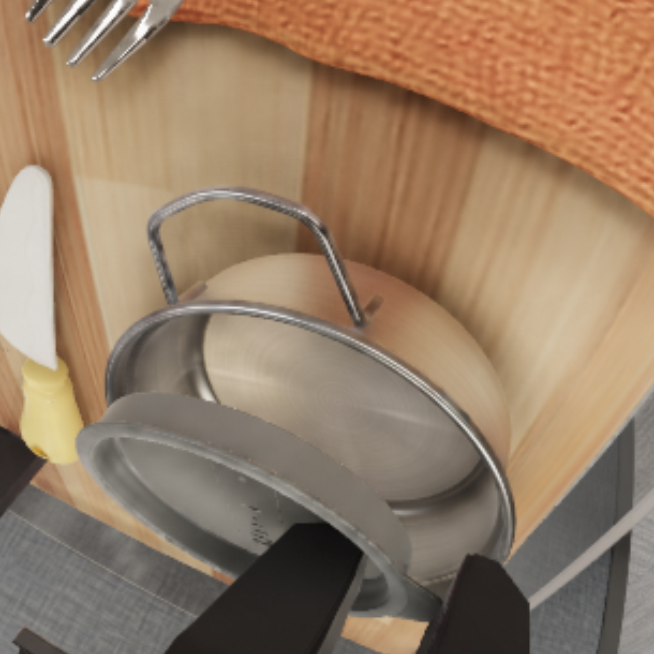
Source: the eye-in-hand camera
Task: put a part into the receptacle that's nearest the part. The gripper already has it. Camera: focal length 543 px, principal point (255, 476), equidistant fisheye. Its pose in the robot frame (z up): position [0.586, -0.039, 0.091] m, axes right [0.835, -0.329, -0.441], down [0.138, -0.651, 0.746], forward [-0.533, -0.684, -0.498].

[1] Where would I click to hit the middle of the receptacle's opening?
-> (289, 492)
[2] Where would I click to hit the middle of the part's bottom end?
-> (252, 499)
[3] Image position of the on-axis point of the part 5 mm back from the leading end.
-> (240, 522)
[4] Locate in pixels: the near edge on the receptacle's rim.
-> (370, 356)
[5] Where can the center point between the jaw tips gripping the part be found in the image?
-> (405, 576)
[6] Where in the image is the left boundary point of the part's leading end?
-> (108, 425)
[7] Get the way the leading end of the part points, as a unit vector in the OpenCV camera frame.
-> [0.43, -0.82, 0.38]
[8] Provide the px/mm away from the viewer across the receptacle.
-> 2.3
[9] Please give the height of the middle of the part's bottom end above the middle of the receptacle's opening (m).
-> 0.0141 m
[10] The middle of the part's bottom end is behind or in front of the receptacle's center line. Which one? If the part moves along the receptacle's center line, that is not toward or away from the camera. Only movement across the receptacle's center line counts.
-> in front
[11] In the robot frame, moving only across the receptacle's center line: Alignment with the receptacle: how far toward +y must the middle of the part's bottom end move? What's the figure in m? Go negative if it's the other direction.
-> -0.0160
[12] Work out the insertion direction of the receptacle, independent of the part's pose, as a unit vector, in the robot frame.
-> [0.00, 0.00, -1.00]
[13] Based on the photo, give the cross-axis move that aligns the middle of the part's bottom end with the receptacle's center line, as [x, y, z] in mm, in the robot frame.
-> [-4.3, -16.0, 0.0]
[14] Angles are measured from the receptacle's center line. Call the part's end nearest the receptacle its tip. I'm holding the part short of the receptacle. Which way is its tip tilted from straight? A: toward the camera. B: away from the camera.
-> A
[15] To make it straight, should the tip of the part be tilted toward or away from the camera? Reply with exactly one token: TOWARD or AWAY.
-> AWAY
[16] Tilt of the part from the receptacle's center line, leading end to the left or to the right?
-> left
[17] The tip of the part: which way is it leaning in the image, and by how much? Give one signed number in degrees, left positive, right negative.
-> 2°
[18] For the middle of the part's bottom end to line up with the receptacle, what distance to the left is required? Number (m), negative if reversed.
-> -0.0056
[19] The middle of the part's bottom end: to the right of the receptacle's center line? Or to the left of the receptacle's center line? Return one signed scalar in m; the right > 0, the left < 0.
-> -0.0056
